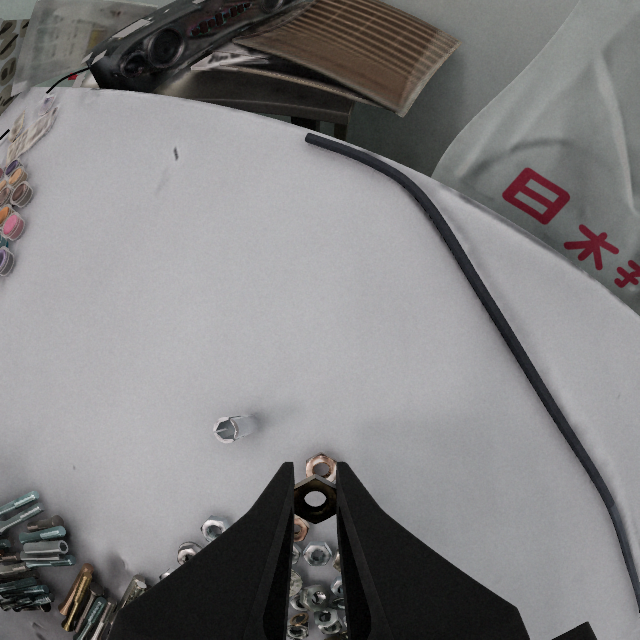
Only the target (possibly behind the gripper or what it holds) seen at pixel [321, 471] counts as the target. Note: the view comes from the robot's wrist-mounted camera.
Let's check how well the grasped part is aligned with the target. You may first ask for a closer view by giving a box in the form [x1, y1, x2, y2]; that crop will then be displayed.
[260, 450, 370, 560]
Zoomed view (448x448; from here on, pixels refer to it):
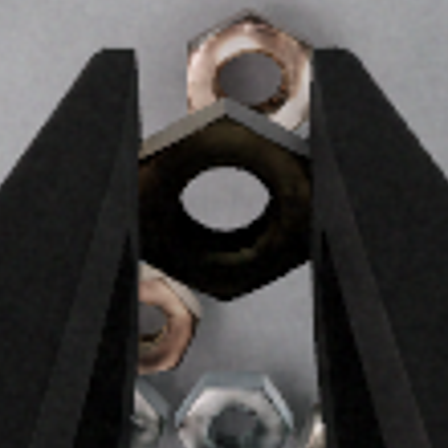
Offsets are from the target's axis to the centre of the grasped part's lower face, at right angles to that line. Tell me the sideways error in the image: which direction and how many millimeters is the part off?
Left, 3.4 mm
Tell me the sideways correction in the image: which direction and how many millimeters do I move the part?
Right, 3.4 mm
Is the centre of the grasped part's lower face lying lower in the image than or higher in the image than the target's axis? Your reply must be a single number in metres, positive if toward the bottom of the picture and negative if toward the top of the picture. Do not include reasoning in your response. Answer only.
-0.0017
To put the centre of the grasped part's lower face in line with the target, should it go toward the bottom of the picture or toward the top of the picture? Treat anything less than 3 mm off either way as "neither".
neither
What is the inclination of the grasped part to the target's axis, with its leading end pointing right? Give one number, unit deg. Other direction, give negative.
0
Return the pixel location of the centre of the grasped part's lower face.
(225, 187)
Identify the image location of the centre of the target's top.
(251, 85)
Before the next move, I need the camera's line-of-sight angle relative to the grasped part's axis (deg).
18
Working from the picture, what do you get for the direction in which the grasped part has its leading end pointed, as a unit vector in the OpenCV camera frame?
[-0.02, 0.22, 0.97]
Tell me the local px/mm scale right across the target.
8.1
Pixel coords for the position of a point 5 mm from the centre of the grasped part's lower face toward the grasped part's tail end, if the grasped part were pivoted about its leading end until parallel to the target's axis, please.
(225, 203)
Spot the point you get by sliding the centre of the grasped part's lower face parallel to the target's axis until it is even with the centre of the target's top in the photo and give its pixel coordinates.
(224, 72)
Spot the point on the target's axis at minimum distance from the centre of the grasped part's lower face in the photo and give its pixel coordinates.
(265, 205)
